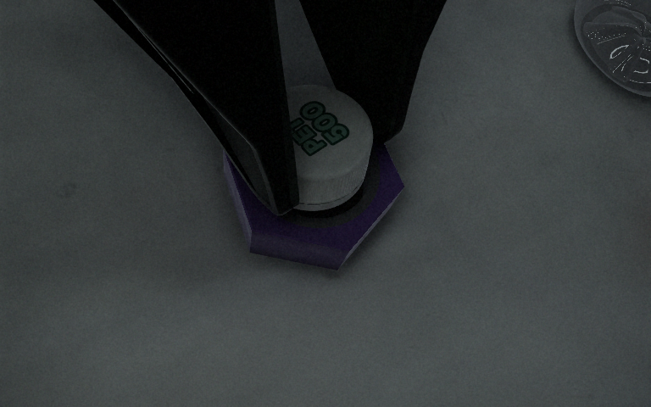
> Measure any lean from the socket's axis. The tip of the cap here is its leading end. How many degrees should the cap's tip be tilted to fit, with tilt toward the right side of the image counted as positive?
-6°
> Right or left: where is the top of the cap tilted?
left
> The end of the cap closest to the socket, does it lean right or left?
It leans right.
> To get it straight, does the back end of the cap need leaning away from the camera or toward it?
Toward the camera
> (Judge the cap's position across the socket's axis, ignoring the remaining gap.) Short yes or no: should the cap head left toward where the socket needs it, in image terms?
No
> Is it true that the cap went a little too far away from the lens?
No
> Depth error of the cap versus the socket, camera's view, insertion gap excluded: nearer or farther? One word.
nearer
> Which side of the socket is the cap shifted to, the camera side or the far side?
The camera side, 1.4 mm.
